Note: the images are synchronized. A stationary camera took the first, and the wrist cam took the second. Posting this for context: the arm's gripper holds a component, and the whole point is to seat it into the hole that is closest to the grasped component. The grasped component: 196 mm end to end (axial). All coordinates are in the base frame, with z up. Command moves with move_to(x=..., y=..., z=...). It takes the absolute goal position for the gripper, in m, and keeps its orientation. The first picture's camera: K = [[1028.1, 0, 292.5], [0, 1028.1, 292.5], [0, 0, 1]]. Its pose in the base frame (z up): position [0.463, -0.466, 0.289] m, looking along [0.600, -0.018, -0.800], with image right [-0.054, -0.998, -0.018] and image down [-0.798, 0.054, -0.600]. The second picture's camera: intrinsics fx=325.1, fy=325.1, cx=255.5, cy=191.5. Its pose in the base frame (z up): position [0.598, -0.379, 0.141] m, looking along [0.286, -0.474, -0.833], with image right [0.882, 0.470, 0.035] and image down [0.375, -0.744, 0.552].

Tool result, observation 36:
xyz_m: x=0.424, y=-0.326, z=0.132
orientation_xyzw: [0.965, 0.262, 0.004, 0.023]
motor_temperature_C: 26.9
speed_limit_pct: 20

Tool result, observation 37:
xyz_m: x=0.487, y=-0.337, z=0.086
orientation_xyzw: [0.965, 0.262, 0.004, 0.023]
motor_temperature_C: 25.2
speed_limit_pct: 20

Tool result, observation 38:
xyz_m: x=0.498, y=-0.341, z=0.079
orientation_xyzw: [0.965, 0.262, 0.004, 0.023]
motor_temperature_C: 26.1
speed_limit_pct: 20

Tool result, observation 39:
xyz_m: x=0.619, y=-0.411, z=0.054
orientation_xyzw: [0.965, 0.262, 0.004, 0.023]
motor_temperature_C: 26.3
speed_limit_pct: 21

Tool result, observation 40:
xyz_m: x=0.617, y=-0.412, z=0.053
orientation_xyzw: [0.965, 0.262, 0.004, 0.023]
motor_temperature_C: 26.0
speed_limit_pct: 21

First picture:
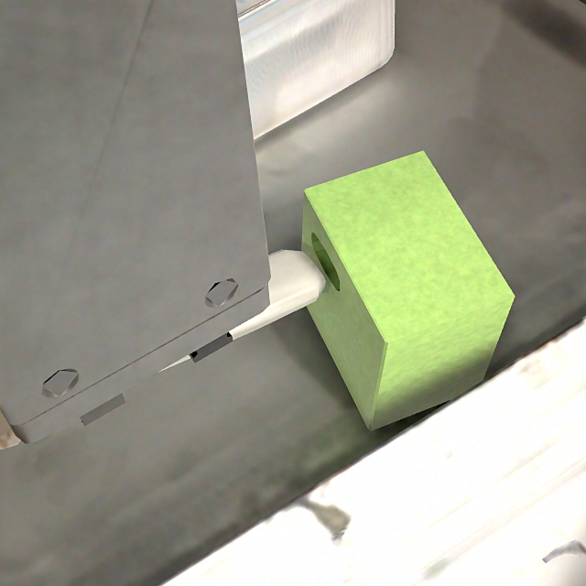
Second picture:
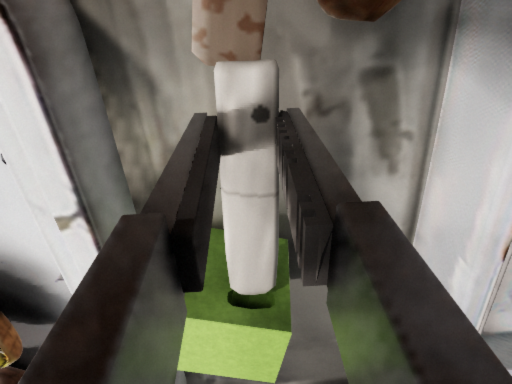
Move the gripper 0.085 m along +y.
move_to(x=0.617, y=-0.327, z=0.053)
